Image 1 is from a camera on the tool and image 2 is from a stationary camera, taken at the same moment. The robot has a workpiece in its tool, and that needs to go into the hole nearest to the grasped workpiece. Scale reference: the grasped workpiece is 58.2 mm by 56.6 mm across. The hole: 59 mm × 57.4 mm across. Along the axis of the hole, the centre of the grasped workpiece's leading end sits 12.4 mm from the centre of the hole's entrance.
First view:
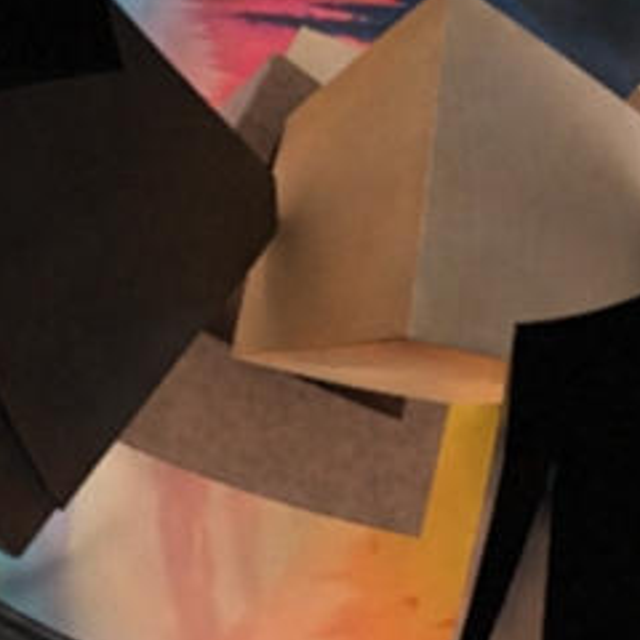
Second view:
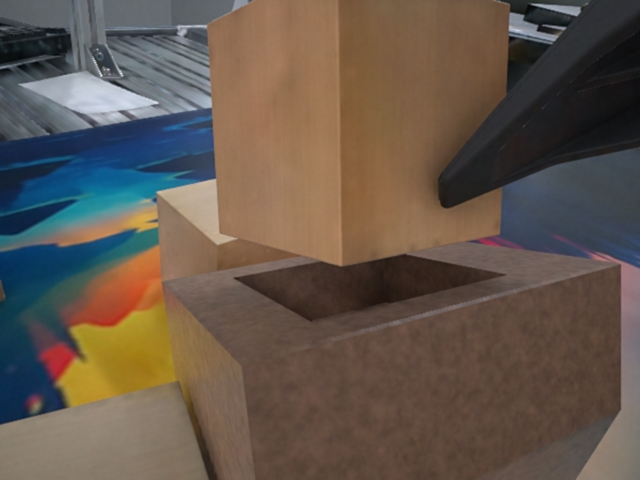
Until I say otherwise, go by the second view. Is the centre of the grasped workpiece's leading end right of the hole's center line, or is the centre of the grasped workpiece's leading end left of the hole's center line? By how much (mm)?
0 mm
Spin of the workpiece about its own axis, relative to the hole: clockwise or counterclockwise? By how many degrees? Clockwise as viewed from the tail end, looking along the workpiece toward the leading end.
10 degrees counterclockwise
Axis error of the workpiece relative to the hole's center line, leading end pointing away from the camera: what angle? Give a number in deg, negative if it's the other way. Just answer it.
1
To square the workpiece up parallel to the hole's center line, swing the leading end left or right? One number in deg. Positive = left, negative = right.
-4
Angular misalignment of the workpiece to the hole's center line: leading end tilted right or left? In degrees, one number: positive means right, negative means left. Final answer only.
-4
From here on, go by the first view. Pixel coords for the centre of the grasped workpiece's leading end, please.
x=371, y=267
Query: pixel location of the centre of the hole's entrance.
x=341, y=276
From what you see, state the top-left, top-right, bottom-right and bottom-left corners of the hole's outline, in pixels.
x=285, y=125, x=445, y=235, x=401, y=421, x=195, y=328
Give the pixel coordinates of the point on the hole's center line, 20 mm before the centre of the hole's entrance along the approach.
x=390, y=260
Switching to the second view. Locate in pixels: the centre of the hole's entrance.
x=356, y=276
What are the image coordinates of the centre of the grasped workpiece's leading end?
x=353, y=234
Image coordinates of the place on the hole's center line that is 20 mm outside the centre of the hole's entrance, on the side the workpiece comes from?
x=351, y=208
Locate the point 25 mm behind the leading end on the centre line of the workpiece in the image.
x=352, y=146
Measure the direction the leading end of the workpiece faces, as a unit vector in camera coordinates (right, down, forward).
[0.02, 0.98, 0.18]
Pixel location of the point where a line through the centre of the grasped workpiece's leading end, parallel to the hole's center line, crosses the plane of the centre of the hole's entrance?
x=356, y=276
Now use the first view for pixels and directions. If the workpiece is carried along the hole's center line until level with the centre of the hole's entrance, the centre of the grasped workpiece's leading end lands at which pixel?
x=341, y=276
